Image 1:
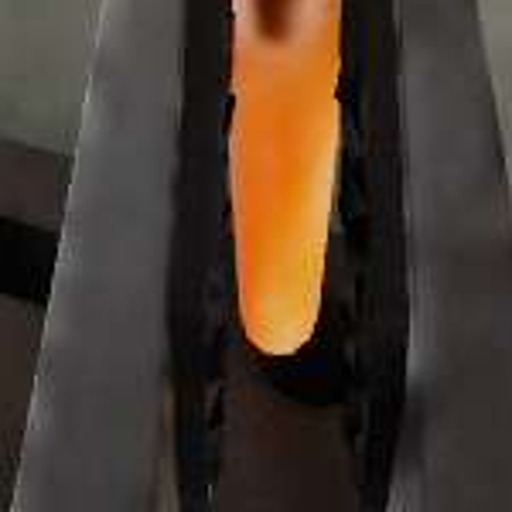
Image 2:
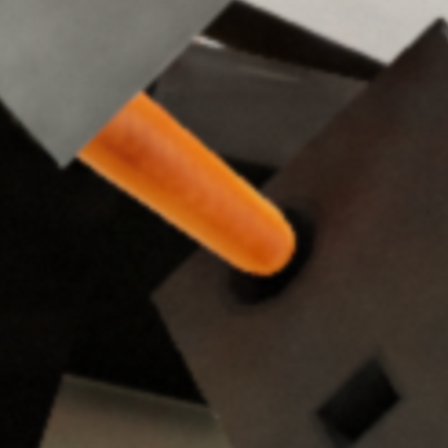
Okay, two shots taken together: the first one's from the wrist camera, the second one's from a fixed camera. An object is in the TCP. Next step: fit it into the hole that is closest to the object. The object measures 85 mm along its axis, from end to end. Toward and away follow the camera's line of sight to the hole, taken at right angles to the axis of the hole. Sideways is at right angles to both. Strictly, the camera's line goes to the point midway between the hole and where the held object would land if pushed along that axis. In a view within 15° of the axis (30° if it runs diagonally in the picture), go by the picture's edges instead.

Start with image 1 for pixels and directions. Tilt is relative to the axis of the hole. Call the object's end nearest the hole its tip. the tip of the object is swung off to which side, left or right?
right
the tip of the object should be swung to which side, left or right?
left
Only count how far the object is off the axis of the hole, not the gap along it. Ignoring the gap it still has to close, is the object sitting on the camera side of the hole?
Yes
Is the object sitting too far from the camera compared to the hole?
No
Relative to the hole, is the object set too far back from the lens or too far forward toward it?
Too far forward toward the lens, 0.8 mm.
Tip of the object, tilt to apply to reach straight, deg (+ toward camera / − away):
-1.5°
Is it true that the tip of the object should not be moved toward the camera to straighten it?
Yes
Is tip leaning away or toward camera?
toward
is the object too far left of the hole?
yes
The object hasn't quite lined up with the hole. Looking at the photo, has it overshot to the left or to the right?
It has overshot to the left.
